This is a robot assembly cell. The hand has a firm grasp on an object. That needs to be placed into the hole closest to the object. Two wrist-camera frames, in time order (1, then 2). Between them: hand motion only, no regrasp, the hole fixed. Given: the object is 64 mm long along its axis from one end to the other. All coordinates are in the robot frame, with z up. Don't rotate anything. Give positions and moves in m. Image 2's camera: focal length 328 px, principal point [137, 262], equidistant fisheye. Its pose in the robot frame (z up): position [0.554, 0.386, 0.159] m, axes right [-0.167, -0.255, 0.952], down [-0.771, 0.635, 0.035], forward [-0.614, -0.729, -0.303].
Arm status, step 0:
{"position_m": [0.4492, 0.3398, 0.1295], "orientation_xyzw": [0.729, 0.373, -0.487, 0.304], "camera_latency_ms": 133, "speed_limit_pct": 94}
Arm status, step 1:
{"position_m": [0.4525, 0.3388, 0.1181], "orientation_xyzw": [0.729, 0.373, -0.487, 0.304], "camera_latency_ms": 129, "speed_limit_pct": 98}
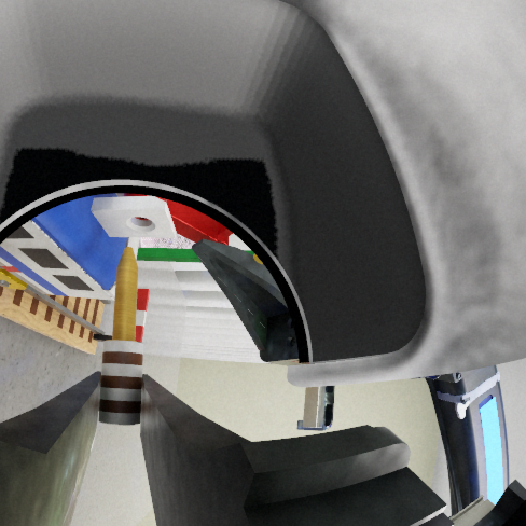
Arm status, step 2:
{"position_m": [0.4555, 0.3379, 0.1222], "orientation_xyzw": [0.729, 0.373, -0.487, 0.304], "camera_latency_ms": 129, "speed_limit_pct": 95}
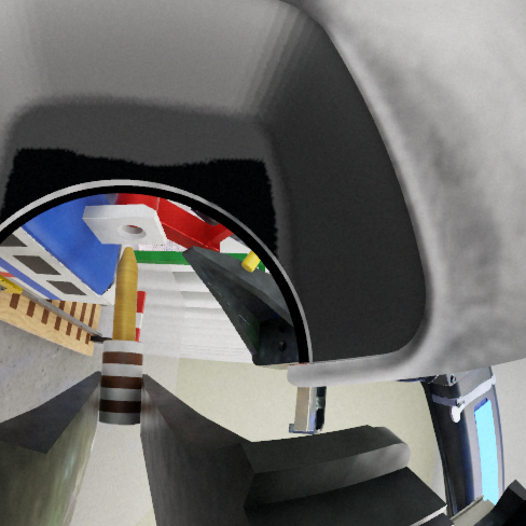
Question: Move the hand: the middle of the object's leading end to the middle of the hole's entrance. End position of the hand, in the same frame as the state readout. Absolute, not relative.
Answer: [0.4575, 0.3296, 0.1215]
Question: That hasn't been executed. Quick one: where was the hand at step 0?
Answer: [0.4492, 0.3398, 0.1295]
